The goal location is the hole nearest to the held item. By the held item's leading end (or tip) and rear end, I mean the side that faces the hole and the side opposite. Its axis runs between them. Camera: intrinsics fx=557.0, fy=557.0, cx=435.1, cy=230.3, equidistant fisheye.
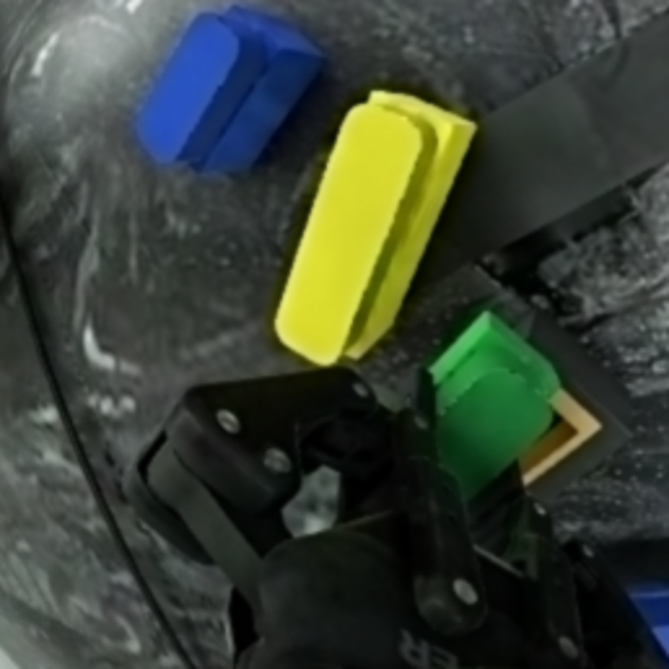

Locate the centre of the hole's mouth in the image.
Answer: (488, 453)
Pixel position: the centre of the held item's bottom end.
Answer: (458, 400)
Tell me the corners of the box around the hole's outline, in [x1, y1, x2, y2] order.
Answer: [406, 375, 579, 518]
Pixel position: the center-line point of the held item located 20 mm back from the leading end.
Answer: (459, 428)
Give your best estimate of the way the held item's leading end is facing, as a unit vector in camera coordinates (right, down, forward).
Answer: [0.01, -0.16, 0.99]
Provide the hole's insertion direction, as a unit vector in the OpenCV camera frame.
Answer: [0.27, -0.18, 0.95]
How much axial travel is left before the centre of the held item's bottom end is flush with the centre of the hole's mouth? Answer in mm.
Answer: 9 mm
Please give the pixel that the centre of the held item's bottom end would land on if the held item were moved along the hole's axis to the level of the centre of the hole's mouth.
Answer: (463, 389)
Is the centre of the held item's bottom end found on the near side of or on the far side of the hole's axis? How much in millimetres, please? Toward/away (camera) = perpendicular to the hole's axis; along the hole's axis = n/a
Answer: 22 mm to the near side
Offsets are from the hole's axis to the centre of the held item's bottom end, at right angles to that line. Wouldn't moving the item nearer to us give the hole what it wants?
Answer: No
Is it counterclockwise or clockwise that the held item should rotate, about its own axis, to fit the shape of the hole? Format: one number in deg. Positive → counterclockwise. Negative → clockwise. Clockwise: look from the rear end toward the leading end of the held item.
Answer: 0
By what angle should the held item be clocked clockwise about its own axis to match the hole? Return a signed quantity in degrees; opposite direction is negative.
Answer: 0
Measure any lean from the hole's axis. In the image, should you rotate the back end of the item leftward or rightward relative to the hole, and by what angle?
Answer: Leftward, 14°
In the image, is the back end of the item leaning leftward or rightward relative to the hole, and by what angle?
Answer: Rightward, 14°
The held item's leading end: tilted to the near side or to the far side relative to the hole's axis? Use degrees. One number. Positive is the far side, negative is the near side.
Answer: 6
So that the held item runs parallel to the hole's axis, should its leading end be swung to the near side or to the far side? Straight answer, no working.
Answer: Near side
